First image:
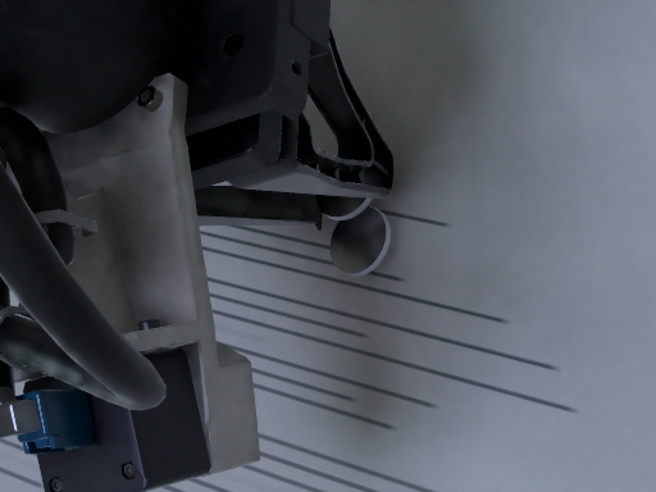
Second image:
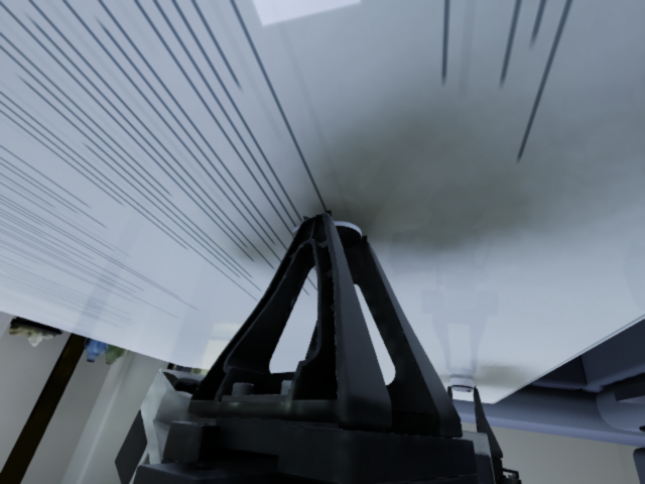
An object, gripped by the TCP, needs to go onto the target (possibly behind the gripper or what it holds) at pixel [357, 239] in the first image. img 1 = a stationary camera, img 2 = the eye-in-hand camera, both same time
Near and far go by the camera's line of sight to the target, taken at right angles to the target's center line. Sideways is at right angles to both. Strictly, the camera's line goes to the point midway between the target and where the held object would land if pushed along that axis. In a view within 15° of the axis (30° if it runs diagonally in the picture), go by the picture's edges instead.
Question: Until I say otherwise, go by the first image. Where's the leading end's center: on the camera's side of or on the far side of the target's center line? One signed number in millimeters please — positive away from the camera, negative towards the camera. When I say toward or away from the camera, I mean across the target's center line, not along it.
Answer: 10.0
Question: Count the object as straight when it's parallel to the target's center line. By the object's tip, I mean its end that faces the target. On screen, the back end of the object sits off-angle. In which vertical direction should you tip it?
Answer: Down
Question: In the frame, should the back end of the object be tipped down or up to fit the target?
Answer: down
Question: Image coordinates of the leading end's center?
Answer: [350, 189]
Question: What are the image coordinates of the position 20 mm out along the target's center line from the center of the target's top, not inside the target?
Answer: [312, 217]
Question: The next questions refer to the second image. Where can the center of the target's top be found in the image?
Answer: [313, 239]
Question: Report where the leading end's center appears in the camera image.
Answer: [337, 231]
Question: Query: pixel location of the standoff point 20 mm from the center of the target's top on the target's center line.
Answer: [306, 280]
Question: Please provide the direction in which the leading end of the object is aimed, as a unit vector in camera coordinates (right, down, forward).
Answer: [0.03, -0.87, 0.49]
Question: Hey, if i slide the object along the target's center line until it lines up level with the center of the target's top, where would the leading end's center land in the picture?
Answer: [338, 230]
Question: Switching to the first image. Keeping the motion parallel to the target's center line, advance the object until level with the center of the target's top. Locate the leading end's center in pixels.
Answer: [352, 190]
